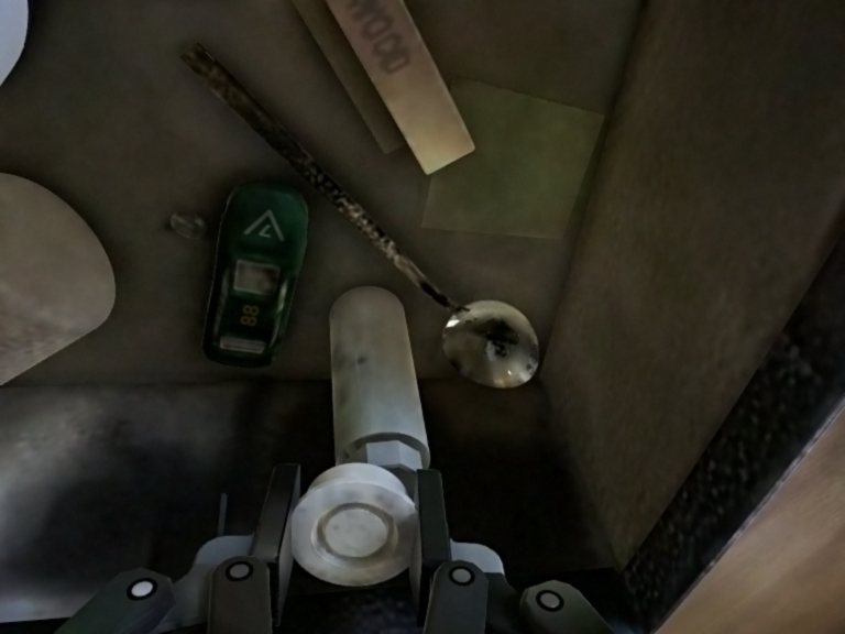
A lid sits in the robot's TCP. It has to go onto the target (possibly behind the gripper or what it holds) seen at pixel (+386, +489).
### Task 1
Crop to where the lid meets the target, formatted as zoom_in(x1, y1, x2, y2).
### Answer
zoom_in(280, 390, 510, 620)
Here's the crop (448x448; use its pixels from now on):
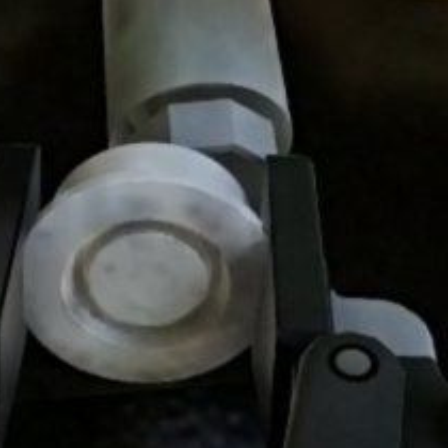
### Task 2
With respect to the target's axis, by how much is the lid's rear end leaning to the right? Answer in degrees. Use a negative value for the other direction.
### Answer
-5
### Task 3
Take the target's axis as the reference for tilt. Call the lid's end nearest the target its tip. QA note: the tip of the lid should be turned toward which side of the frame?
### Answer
Left
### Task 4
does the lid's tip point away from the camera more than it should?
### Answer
yes
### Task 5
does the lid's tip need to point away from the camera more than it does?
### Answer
no
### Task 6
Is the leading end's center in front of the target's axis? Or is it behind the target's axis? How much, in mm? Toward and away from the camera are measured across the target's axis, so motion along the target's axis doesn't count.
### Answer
3.0 mm in front
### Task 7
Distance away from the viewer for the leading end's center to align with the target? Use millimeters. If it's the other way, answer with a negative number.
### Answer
3.0
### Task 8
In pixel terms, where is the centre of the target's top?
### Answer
(206, 194)
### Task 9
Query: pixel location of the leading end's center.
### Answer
(150, 223)
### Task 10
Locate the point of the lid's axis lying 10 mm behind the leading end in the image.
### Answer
(147, 274)
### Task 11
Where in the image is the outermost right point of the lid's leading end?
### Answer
(251, 217)
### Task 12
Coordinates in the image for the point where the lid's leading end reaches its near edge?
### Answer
(144, 141)
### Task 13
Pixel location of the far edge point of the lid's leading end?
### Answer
(156, 300)
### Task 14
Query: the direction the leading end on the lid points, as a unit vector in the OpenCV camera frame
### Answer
[-0.04, -0.43, 0.90]
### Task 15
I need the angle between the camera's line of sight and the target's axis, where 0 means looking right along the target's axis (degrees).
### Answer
53
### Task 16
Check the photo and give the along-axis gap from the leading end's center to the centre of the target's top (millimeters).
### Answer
6.0
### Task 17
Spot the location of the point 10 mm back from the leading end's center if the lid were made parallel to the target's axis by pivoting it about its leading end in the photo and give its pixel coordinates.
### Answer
(155, 285)
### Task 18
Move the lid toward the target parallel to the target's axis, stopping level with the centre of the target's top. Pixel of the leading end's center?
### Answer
(148, 188)
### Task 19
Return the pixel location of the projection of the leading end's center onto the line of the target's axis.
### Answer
(210, 229)
